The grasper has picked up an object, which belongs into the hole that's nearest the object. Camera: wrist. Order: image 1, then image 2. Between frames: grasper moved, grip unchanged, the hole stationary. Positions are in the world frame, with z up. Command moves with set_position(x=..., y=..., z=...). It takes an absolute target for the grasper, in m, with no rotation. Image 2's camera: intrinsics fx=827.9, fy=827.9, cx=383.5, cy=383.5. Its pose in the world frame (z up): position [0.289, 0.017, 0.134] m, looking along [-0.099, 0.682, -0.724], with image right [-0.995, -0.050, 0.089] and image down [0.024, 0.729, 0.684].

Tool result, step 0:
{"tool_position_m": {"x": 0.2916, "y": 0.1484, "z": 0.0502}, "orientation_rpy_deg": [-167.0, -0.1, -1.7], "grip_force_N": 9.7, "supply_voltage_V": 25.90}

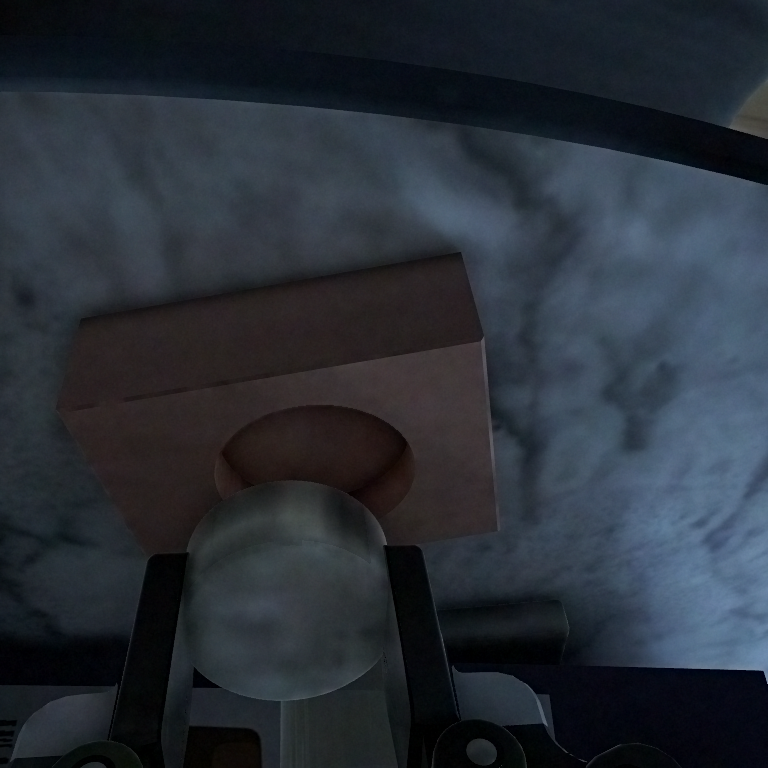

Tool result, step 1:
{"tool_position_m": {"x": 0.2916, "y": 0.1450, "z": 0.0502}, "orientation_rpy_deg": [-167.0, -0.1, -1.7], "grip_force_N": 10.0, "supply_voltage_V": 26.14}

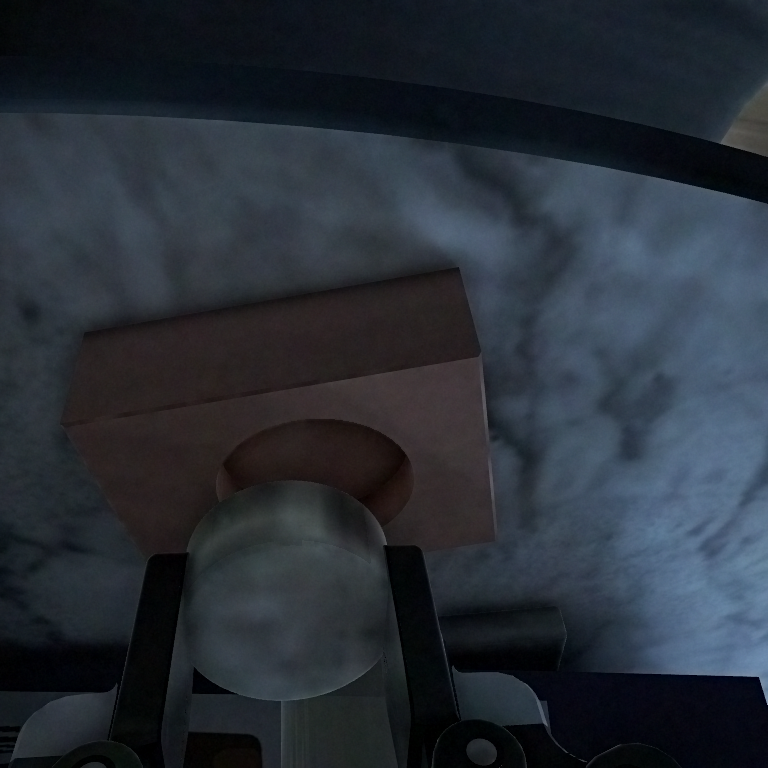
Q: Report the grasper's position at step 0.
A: {"x": 0.2916, "y": 0.1484, "z": 0.0502}
